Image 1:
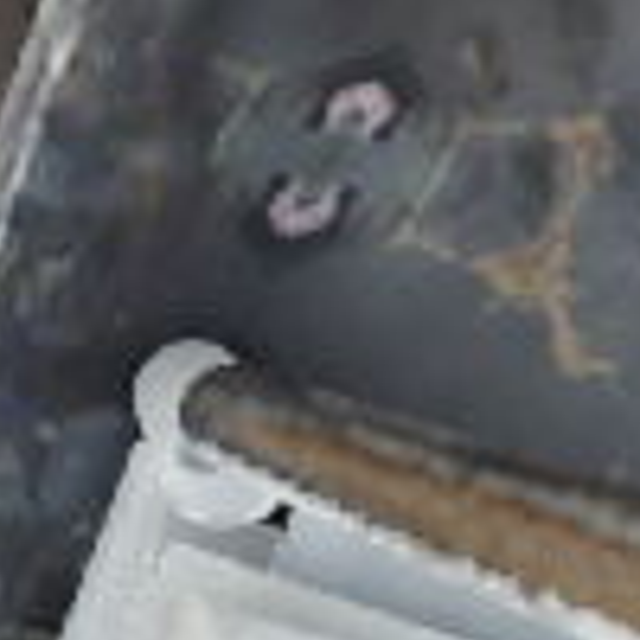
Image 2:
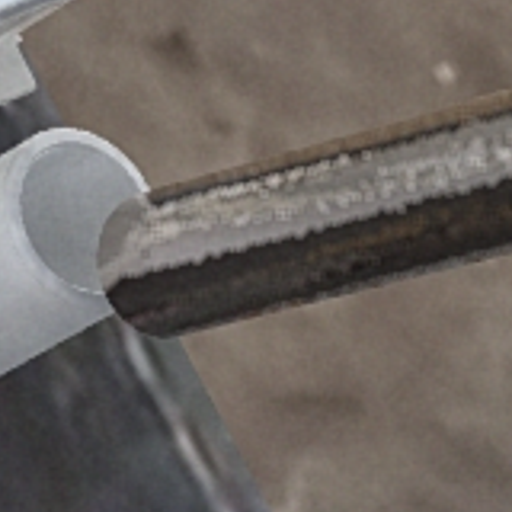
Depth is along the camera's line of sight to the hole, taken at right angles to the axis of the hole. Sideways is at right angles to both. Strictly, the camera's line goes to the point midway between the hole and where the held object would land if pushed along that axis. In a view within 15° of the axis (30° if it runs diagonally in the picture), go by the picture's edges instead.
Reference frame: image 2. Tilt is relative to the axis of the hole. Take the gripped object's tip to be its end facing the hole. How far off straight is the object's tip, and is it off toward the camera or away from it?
8°, away from the camera
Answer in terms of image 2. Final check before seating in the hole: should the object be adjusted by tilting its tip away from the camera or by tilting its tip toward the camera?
It should be adjusted by tilting its tip 8° toward the camera.
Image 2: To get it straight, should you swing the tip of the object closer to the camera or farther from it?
closer
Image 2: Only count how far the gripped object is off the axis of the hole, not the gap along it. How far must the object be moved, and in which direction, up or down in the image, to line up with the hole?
8.2 mm up
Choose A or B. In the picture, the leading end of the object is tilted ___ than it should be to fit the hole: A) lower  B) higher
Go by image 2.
B
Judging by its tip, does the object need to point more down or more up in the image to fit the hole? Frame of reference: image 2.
down
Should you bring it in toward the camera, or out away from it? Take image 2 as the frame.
In toward the camera
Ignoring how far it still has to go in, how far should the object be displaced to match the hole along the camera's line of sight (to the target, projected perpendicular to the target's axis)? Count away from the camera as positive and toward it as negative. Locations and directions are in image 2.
-2.7 mm
